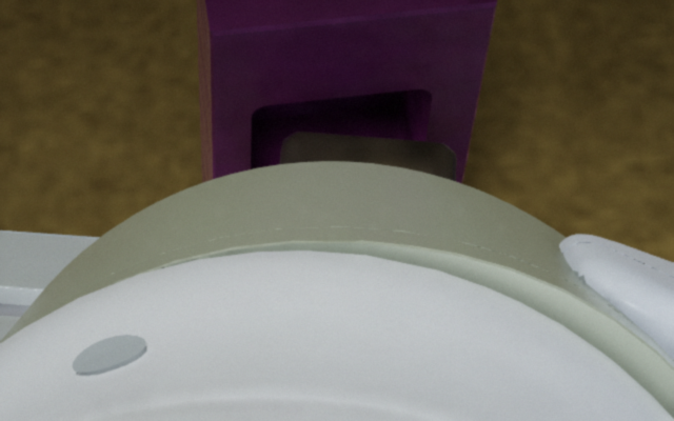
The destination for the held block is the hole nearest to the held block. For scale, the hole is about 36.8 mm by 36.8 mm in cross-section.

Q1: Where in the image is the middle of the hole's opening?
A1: (339, 147)
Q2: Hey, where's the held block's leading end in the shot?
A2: (365, 178)
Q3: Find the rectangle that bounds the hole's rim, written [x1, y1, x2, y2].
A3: [250, 87, 433, 202]
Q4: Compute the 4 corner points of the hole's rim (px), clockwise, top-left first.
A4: (251, 107), (433, 87), (419, 183), (250, 202)
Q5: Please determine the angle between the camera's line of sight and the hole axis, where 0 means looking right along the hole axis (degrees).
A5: 58
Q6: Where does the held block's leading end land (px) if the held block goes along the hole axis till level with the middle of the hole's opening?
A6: (357, 141)
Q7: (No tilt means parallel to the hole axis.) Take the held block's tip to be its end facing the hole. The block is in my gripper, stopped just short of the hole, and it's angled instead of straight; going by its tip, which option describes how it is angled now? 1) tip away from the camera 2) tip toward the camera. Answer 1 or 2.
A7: 1
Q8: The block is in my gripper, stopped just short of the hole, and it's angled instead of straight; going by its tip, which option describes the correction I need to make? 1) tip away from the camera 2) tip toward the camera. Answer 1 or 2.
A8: 2
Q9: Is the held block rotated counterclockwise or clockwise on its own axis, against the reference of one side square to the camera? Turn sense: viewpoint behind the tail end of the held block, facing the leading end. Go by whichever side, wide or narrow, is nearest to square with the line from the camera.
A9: clockwise
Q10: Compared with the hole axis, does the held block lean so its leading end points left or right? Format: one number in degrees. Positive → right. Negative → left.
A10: +12
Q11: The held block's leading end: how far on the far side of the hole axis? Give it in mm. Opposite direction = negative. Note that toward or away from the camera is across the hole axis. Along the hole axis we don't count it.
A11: -1
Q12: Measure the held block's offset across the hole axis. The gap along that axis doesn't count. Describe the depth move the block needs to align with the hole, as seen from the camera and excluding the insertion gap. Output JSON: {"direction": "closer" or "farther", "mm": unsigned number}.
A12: {"direction": "farther", "mm": 1}
